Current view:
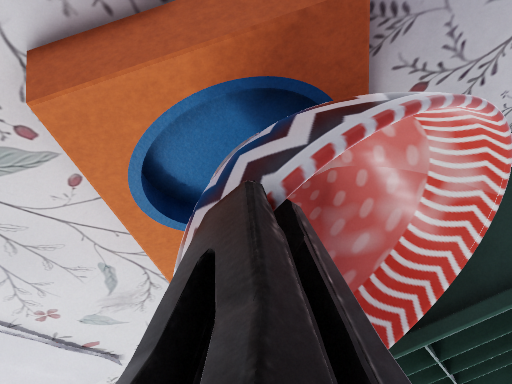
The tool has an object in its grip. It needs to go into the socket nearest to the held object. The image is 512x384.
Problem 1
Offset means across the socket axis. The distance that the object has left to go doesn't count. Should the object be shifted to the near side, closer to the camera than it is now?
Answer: No

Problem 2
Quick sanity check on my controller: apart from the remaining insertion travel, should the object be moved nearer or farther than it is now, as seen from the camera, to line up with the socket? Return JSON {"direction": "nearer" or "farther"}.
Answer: {"direction": "farther"}

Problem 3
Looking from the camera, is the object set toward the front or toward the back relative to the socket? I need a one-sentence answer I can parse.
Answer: It is set toward the front.

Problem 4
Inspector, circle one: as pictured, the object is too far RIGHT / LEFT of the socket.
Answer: Right

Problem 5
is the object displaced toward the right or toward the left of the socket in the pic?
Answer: toward the right

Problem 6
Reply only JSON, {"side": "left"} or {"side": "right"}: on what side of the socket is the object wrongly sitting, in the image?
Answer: {"side": "right"}

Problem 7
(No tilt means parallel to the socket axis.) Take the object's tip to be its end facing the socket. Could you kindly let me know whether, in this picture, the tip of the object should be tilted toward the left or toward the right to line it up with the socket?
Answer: The tip should be tilted toward the right.

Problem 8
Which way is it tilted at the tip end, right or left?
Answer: left

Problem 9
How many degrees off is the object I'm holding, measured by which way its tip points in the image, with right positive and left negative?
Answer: -18°

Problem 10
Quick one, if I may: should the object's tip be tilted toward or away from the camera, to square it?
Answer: Toward
